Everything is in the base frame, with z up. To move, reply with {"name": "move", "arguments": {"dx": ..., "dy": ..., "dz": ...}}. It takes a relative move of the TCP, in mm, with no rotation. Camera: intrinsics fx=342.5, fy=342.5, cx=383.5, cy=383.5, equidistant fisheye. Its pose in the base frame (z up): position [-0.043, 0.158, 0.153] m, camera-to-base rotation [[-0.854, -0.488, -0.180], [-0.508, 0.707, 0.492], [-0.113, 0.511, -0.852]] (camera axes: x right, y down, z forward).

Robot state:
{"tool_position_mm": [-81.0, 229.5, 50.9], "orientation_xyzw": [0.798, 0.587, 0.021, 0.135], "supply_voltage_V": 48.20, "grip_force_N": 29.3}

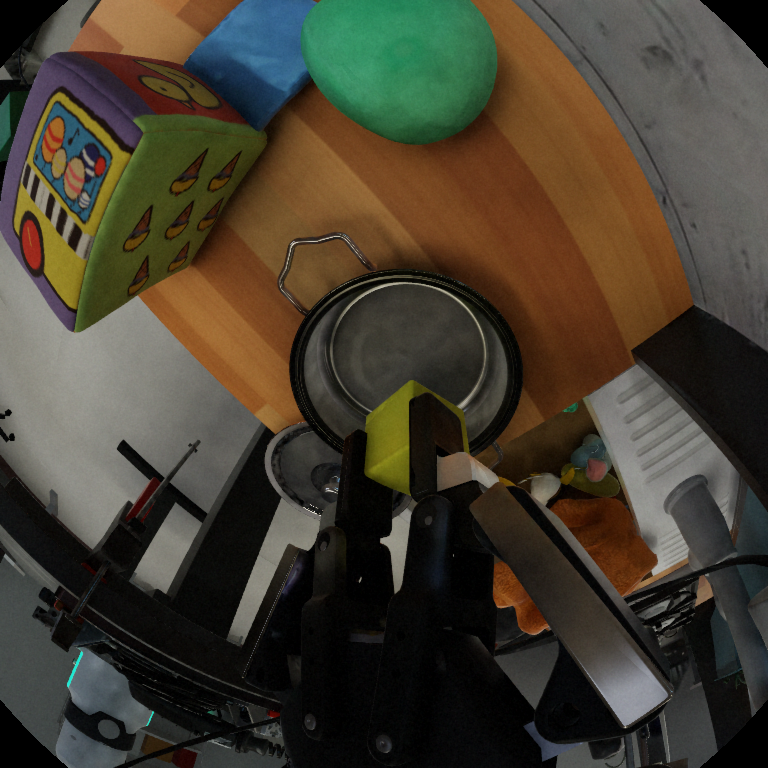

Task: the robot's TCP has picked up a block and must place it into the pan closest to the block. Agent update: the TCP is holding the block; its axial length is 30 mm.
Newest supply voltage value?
48.20 V
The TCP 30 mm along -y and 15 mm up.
{"name": "move", "arguments": {"dx": 0.0, "dy": -30.0, "dz": 15.0}}
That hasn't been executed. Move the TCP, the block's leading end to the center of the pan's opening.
{"name": "move", "arguments": {"dx": 7.5, "dy": -2.8, "dz": -7.5}}
